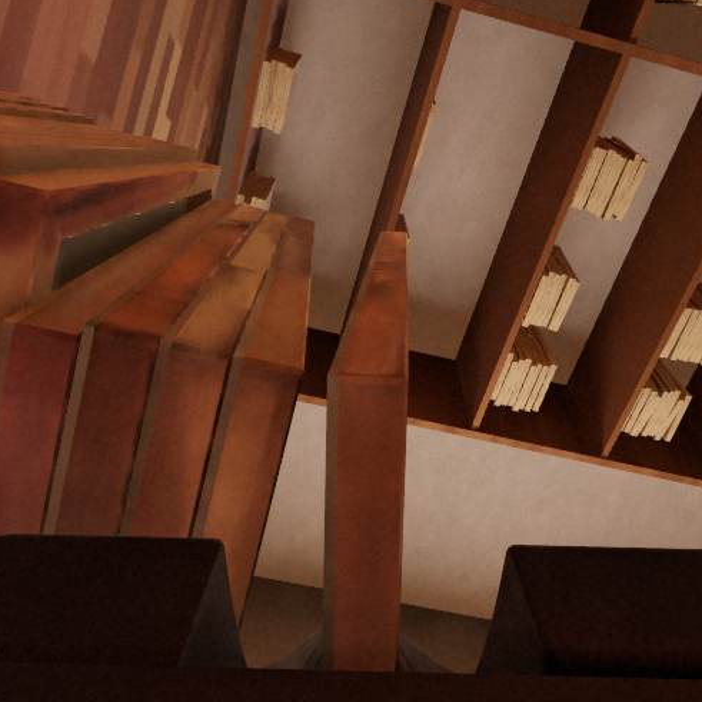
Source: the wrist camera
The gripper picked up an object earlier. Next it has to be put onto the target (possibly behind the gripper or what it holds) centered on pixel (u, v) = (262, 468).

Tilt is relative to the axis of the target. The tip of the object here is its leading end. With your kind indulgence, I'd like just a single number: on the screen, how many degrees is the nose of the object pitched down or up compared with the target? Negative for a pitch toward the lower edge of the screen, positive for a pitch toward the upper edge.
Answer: -8°
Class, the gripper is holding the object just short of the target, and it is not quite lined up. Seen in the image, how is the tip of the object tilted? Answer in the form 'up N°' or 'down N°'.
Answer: down 8°
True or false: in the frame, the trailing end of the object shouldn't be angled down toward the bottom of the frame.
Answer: False
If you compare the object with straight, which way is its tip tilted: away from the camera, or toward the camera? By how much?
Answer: Away from the camera, 13 degrees
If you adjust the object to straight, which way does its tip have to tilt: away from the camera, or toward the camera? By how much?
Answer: Toward the camera, 13 degrees
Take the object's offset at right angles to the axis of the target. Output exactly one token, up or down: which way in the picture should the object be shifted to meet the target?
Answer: up
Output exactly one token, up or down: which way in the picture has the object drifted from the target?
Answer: down
